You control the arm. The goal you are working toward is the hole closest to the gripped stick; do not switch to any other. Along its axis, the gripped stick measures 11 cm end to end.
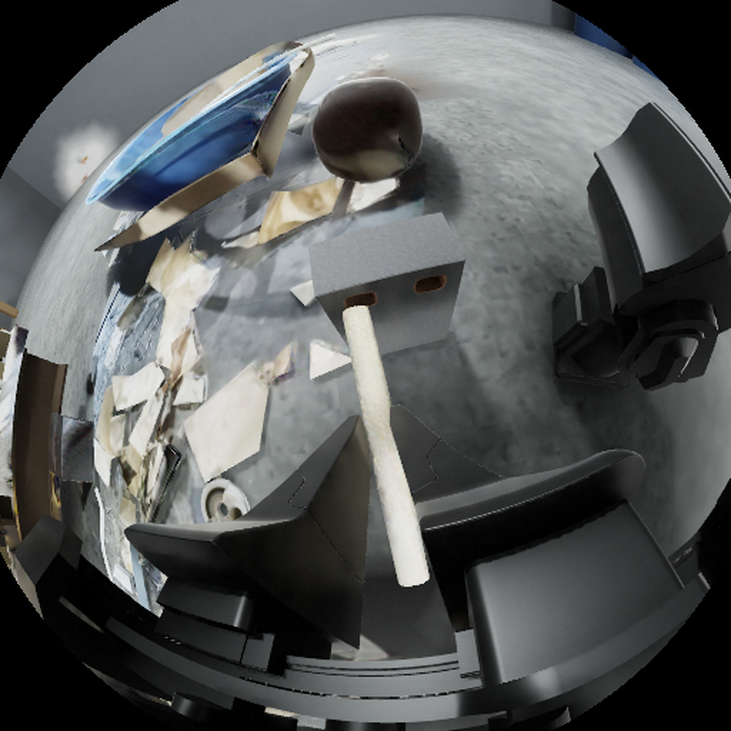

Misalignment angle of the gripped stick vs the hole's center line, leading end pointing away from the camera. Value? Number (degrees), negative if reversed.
1
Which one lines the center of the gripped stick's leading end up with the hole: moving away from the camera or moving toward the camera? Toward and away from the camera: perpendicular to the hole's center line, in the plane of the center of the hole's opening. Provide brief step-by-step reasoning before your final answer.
Leading end at [355, 310], hole at [360, 301]
Gap along the axis ≈ 6.3 mm
Pushed straight in, it lands at [352, 298]
Its miss has a component of 4.9 px toward the camera
Scale that way ≈ 1.18 px/mm
Offset = 4.9 / 1.18 = 4.2 mm
=> Away
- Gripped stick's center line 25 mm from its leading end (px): [367, 365]
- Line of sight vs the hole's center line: 59°
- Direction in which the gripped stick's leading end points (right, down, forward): [-0.20, -0.92, 0.33]
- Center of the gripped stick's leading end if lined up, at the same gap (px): [363, 313]
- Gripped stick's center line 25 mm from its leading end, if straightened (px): [367, 365]
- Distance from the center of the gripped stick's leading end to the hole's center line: 5.2 mm
